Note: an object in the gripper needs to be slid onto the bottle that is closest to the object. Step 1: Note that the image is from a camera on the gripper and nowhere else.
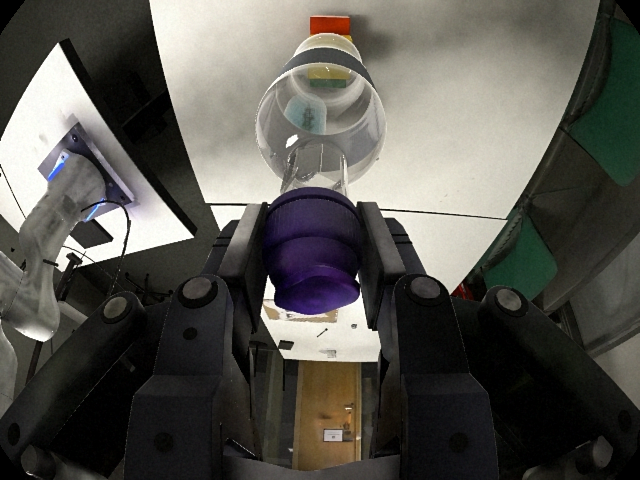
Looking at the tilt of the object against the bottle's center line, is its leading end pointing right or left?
left
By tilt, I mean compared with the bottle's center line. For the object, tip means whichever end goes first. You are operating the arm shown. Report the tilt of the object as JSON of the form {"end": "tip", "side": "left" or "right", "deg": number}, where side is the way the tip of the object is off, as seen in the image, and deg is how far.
{"end": "tip", "side": "left", "deg": 4}
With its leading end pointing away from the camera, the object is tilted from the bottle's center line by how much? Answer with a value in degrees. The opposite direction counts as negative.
+1
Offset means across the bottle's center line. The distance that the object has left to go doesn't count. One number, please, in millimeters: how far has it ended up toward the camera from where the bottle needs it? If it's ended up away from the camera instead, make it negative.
+2.6 mm
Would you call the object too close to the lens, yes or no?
Yes
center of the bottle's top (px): (314, 199)
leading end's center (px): (312, 223)
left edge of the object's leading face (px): (264, 221)
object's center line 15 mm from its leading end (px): (312, 259)
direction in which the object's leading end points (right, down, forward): [-0.03, -0.78, 0.63]
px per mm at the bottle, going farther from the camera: 1.9
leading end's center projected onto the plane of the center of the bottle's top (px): (314, 193)
